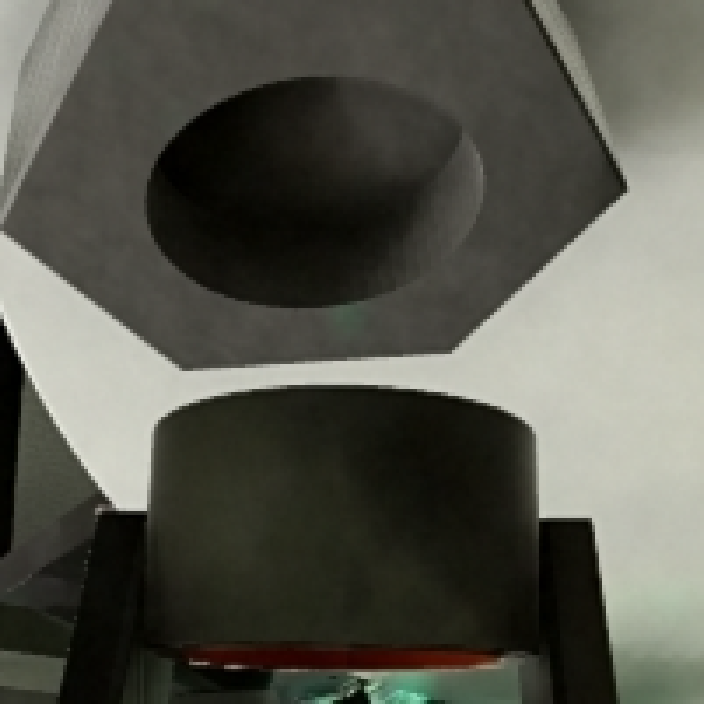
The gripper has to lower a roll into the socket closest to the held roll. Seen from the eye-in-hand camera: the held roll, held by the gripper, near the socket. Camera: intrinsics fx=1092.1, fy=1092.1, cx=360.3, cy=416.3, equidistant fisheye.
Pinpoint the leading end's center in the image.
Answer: (344, 441)
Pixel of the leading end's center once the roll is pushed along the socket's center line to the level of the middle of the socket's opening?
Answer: (321, 216)
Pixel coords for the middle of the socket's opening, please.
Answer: (315, 205)
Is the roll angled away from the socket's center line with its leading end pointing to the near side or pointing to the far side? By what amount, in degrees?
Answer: 15 degrees to the near side
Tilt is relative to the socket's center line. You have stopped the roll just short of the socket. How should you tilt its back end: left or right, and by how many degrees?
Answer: Right, 7°
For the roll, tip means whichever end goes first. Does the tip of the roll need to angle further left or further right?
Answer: Further left
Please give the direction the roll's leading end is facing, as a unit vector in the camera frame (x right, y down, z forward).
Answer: [0.01, -0.96, 0.29]
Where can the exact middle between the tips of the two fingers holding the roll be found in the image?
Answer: (344, 555)
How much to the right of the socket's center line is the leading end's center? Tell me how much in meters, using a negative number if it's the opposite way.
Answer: 0.0006
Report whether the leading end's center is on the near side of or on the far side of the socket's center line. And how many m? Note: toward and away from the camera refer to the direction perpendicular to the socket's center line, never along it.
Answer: 0.0025 m to the far side
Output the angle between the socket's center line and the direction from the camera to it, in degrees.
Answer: 47
